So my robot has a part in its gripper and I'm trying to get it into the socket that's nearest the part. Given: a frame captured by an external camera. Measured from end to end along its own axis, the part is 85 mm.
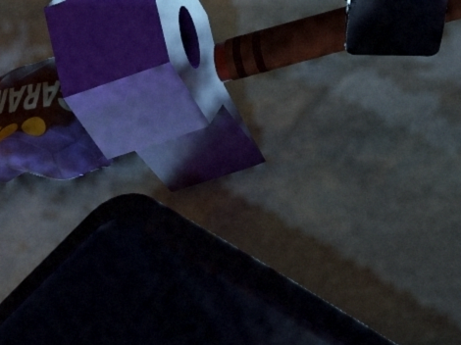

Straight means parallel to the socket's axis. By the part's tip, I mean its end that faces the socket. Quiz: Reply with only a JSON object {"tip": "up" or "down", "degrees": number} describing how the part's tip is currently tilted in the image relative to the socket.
{"tip": "up", "degrees": 3.2}
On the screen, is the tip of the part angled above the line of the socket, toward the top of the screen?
Yes
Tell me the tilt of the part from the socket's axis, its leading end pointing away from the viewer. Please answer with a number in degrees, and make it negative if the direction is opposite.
-3.4
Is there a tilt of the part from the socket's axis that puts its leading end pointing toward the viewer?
Yes
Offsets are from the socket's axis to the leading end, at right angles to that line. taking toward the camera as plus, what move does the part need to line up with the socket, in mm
+9 mm
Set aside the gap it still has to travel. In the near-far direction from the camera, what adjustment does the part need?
Move it nearer the camera.
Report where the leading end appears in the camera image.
[217, 63]
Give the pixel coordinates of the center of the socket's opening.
[189, 37]
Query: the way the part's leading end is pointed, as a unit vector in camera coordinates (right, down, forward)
[-0.95, 0.23, 0.23]
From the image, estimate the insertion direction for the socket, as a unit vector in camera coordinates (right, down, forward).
[-0.92, 0.27, 0.29]
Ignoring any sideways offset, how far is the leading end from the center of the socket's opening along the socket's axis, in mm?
2 mm
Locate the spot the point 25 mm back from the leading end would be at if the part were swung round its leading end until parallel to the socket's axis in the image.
[314, 30]
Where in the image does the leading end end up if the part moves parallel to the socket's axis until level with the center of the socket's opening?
[210, 65]
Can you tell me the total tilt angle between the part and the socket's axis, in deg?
4.7 degrees
